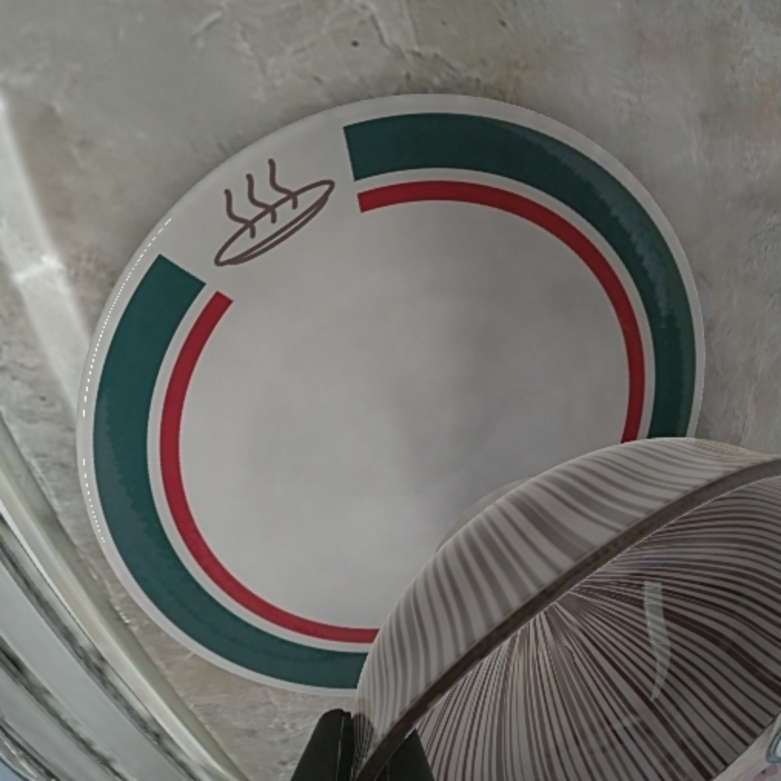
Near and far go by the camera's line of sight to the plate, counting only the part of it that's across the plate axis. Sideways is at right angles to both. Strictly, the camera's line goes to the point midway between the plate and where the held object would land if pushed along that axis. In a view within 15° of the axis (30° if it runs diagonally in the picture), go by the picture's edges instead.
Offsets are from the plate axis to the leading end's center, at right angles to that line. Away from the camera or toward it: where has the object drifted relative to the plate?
Away from it
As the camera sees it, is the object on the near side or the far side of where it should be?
the far side
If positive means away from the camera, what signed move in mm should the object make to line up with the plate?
-20.5 mm
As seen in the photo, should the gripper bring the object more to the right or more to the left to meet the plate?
It should bring it more to the left.
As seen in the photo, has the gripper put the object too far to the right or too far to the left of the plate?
It has put it too far to the right.
